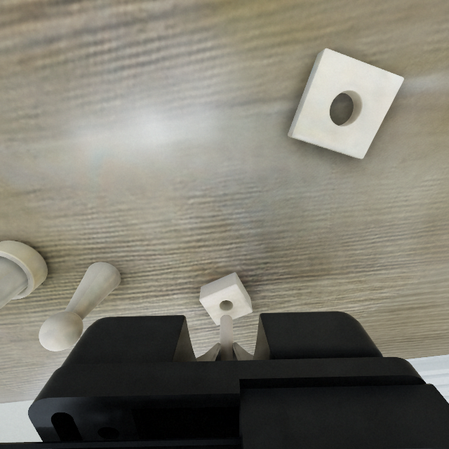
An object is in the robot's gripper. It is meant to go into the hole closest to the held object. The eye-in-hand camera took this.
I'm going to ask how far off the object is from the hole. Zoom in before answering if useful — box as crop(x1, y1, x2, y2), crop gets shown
crop(160, 290, 260, 390)
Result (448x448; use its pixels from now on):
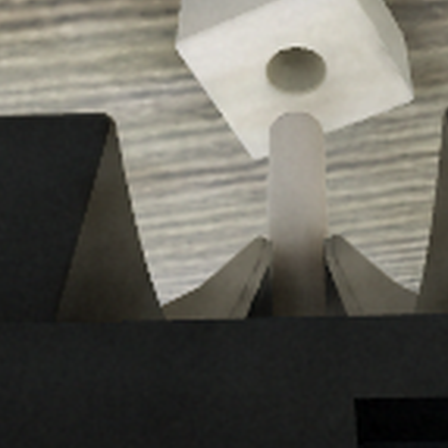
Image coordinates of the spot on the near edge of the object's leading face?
[295, 109]
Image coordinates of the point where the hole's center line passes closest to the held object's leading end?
[297, 94]
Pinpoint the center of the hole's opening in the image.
[296, 72]
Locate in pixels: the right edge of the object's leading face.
[323, 129]
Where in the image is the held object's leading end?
[296, 130]
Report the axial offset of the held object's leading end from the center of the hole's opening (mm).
4.8 mm
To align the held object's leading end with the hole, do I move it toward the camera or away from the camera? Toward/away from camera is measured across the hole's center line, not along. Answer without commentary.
toward
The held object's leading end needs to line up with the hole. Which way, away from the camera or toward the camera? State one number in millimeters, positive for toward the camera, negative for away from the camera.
7.5
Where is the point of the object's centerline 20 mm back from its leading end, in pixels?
[297, 238]
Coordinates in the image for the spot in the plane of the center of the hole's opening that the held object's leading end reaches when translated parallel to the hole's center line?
[295, 108]
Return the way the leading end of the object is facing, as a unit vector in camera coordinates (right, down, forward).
[0.00, -0.40, 0.92]
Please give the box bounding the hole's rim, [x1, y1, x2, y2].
[266, 49, 326, 95]
